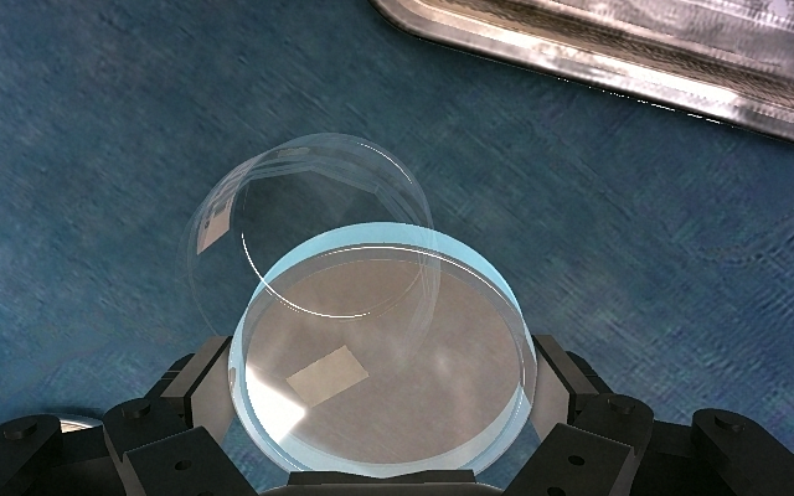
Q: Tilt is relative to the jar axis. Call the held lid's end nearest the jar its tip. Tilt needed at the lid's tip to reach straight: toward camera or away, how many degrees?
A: Away, 4°
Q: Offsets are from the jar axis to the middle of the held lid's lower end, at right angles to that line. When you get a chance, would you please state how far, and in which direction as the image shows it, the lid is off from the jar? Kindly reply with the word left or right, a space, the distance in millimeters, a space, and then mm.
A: right 27.8 mm
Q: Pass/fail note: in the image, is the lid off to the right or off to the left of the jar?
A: Off to the right
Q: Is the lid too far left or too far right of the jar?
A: right
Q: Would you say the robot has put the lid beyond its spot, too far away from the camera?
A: Yes
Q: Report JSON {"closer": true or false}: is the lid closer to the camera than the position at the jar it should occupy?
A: {"closer": false}
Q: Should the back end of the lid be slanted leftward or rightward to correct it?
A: It should be slanted leftward.
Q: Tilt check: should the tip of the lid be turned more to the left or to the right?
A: right
